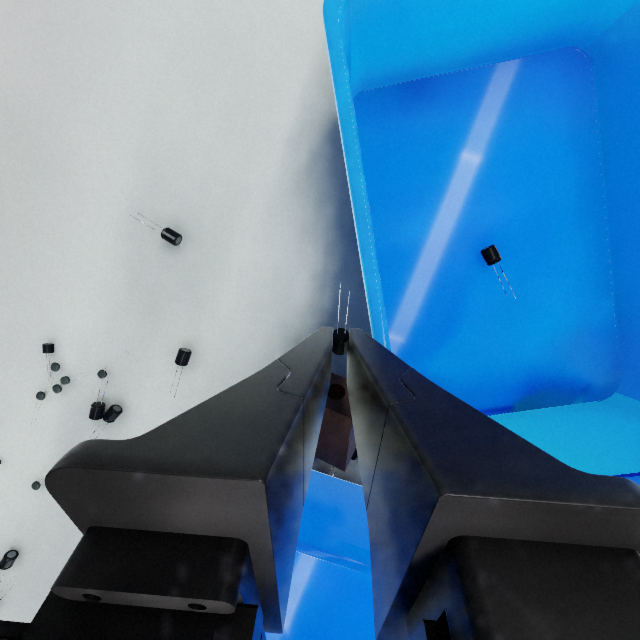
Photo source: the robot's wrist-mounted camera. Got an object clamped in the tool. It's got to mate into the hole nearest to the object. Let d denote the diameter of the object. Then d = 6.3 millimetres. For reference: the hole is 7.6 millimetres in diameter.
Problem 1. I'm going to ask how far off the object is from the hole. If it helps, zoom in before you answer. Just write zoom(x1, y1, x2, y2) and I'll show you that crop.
zoom(200, 240, 400, 440)
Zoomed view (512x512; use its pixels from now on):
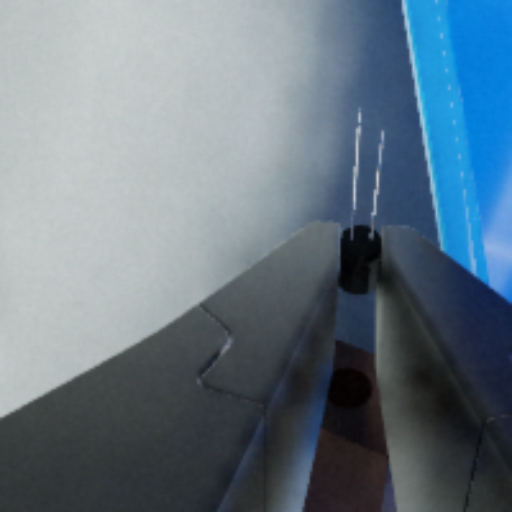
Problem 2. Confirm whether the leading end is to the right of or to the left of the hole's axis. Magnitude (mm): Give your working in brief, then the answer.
Leading end at [357, 278], hole at [347, 388]
Gap along the axis ≈ 21.8 mm
Pushed straight in, it lands at [350, 380]
Its miss has a component of 2.1 px right
Scale that way ≈ 6.55 px/mm
Offset = 2.1 / 6.55 = 0.3 mm
=> 0.3 mm right
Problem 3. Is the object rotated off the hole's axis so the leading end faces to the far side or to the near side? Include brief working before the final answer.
If it were straight, the object would be seen about 46° from end-on
It's seen about 39° from end-on
Its rear end leans 46 - 39 = 7° to the near side, so its leading end points to the far side
=> far side
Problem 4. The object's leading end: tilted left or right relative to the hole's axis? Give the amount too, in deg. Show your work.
Leading end at [357, 278]
20 mm back along its center line: [367, 172]
If it were straight, that would be at [365, 160]
The difference has a component of 2.5 px right
At about 8.35 px/mm, that's 2.5 / 8.35 = 0.3 mm
Its rear end leans asin(0.3 / 20) = 1° that way, so its leading end points left
=> 1 deg left
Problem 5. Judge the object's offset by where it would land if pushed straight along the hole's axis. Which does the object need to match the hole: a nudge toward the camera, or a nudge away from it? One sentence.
It needs a nudge toward the camera.
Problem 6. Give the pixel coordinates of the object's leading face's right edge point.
[381, 280]
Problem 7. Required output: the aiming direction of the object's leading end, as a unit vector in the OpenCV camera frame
[-0.01, 0.70, 0.72]
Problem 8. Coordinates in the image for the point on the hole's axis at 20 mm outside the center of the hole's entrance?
[354, 295]
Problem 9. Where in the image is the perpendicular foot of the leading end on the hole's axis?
[354, 286]
